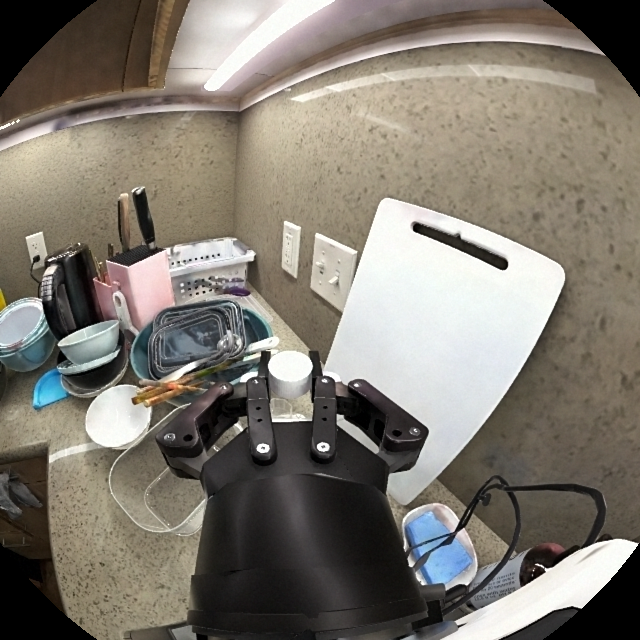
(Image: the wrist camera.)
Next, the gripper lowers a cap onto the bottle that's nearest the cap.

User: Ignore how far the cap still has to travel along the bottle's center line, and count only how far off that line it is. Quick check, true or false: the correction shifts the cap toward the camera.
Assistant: False

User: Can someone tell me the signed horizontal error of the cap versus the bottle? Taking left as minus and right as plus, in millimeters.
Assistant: +9 mm

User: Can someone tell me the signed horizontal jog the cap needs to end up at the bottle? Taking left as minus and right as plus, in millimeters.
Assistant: -9 mm

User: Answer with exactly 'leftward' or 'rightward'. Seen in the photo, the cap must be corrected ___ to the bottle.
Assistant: leftward
